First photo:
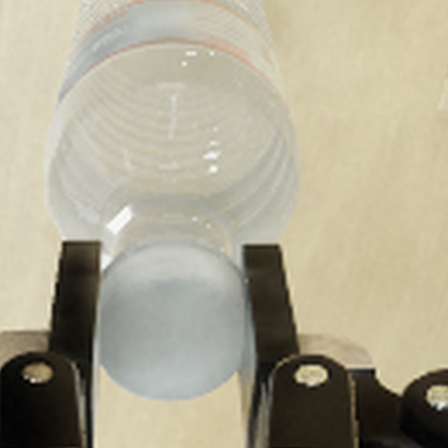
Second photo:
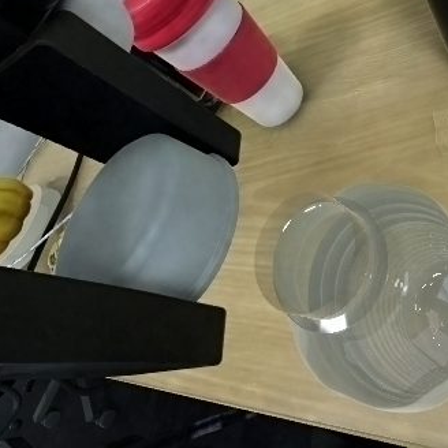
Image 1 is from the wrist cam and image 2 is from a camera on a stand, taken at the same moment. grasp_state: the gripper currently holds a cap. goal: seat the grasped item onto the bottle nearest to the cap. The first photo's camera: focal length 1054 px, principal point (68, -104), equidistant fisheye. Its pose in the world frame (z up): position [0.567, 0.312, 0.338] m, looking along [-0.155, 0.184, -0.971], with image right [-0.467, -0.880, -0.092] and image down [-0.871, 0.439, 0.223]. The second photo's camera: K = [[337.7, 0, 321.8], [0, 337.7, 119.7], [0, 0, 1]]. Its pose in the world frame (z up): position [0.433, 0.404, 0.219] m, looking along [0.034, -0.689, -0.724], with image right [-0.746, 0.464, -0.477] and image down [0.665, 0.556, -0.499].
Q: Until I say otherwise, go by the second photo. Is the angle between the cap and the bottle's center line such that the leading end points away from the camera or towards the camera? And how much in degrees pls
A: Towards, 4°
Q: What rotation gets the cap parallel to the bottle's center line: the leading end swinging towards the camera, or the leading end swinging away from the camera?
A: Away
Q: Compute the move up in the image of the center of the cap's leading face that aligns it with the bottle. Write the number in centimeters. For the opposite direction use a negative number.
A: 0.48
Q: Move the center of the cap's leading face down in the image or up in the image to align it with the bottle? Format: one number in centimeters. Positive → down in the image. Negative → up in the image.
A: -0.48
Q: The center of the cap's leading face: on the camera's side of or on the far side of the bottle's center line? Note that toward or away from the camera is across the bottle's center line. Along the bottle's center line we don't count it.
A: Far side
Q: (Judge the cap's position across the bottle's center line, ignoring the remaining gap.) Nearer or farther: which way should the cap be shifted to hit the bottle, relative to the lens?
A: Nearer
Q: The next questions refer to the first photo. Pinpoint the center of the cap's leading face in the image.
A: (171, 306)
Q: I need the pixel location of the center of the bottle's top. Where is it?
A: (170, 264)
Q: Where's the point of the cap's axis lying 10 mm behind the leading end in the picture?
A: (171, 335)
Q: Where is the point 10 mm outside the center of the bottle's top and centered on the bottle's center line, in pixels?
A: (170, 291)
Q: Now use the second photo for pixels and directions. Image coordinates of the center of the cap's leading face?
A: (177, 230)
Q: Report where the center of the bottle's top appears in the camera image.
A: (317, 255)
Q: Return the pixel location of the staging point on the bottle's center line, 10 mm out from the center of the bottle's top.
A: (294, 245)
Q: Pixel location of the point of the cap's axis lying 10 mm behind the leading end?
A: (124, 213)
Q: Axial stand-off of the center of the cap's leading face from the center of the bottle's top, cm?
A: 3.10 cm
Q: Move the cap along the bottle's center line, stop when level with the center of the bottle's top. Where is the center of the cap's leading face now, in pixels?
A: (278, 264)
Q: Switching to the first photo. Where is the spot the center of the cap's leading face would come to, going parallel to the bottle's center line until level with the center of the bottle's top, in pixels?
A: (172, 221)
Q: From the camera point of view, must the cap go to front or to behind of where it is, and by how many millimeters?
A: To behind, 10.9 mm
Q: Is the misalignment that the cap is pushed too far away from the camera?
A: No
